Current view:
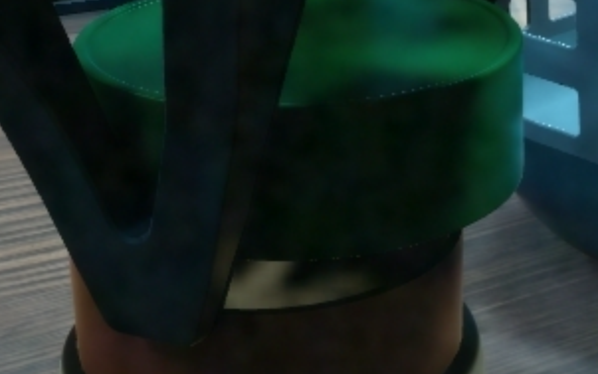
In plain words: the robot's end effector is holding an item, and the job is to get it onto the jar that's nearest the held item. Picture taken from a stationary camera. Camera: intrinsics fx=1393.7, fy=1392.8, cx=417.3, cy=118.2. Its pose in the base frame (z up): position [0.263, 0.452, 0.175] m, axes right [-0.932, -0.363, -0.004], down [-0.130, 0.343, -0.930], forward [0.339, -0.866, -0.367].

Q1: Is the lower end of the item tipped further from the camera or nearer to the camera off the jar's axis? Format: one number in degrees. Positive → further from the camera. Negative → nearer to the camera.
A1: -1

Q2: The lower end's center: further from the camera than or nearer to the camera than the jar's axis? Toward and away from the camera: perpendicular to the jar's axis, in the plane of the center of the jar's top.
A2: further

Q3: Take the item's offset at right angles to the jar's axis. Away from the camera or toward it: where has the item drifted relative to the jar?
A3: Away from it

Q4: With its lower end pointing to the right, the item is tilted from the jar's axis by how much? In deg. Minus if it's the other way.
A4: 0

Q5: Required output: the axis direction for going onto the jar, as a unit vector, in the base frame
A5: [0.00, 0.00, -1.00]

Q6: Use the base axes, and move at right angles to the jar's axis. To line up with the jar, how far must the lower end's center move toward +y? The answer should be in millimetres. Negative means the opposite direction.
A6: 5.0

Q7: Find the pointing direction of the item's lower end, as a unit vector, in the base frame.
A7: [-0.01, 0.01, -1.00]

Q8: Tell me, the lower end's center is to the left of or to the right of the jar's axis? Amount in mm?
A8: right, 5.8 mm

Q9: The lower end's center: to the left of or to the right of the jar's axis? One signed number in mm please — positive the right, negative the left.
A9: 5.8

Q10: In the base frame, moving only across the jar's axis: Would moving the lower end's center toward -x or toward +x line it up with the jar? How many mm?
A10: +x, 3.9 mm
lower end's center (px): (304, 164)
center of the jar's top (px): (268, 217)
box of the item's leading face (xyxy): [81, 91, 523, 262]
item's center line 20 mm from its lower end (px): (300, 37)
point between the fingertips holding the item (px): (308, 229)
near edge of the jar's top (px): (269, 315)
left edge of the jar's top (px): (67, 227)
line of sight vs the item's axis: 67 deg
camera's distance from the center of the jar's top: 21.2 cm
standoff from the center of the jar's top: 7.4 mm
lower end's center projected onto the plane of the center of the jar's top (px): (306, 208)
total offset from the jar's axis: 6.4 mm
